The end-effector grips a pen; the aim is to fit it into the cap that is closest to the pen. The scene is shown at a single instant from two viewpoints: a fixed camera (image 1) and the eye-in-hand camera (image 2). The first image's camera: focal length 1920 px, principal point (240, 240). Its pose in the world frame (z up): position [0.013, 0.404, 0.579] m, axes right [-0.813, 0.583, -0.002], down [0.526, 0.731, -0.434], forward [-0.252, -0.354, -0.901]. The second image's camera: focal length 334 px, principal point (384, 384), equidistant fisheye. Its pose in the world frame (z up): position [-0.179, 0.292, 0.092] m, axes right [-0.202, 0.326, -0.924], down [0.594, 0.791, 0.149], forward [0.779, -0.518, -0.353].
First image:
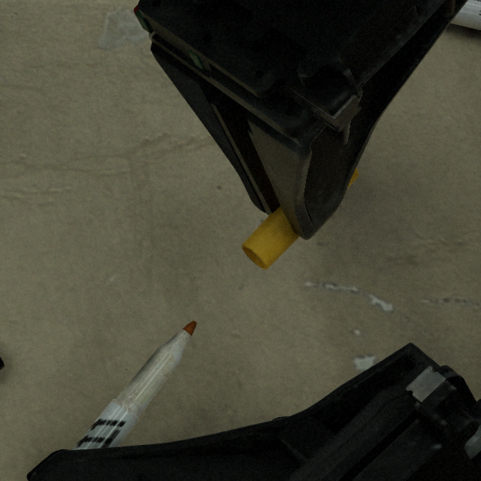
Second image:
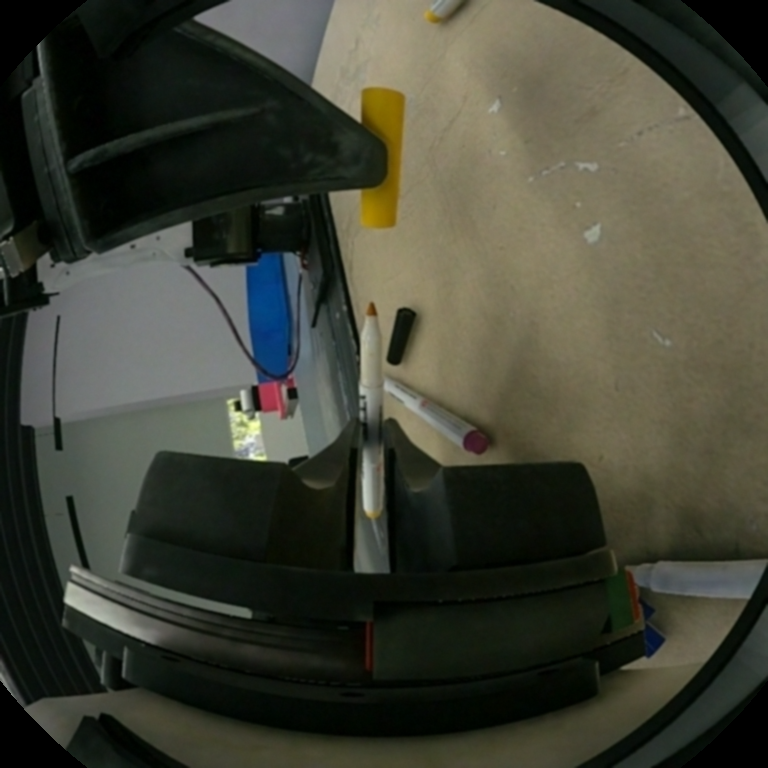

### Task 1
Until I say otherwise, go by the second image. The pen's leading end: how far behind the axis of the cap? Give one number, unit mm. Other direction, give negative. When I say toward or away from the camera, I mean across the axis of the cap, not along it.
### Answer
-2

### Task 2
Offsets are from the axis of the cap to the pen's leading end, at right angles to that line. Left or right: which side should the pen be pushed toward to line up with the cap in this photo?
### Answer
right

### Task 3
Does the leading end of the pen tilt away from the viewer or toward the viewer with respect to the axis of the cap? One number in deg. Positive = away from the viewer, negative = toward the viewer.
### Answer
6

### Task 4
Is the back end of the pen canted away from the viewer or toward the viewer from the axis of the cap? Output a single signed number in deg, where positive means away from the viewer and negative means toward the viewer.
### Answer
-6
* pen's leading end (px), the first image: (195, 321)
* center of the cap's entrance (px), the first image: (254, 257)
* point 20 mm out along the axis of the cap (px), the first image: (209, 304)
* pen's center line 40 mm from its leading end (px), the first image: (113, 426)
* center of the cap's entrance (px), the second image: (378, 223)
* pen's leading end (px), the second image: (371, 301)
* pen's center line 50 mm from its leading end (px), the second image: (372, 411)
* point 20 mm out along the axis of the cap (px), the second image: (377, 280)
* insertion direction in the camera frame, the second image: [0.03, -0.72, -0.70]
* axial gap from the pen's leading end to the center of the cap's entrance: 27 mm
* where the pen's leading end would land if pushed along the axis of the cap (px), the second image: (373, 225)
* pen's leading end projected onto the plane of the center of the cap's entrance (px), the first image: (256, 257)
